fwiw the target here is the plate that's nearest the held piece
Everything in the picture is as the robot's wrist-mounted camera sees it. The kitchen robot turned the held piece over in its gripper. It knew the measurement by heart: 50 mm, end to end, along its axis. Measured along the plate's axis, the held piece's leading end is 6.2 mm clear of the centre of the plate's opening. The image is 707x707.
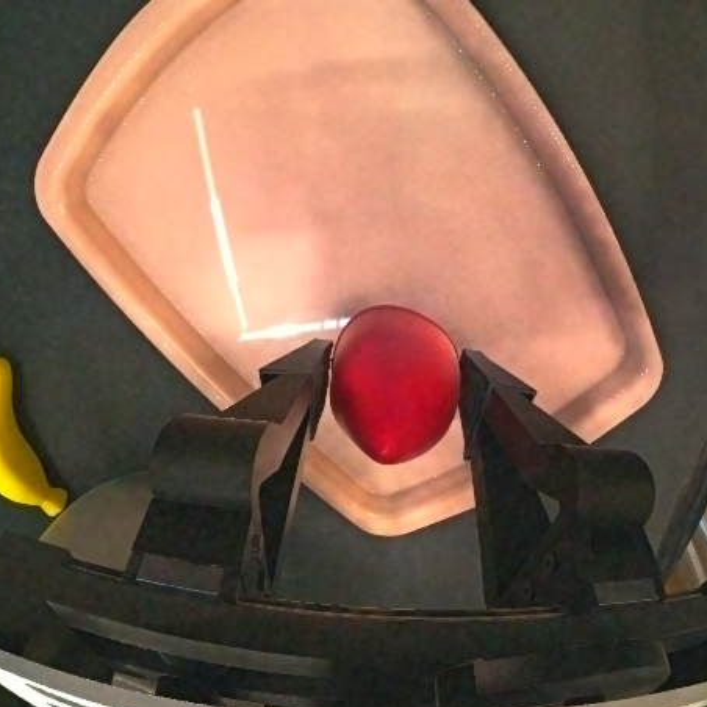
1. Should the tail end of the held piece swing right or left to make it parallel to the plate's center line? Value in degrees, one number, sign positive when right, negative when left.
0
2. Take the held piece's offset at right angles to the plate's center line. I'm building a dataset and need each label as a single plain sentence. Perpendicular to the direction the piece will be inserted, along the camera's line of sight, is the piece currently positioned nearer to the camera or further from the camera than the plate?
It is positioned further from the camera.
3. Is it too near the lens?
No
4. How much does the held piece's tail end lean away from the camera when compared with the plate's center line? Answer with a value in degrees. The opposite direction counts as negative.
-7
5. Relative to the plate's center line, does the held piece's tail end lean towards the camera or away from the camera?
towards
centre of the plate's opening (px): [367, 271]
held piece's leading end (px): [392, 366]
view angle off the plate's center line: 19 degrees
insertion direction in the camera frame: [0.00, -0.52, 0.85]
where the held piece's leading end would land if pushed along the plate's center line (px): [392, 357]
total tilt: 7 degrees
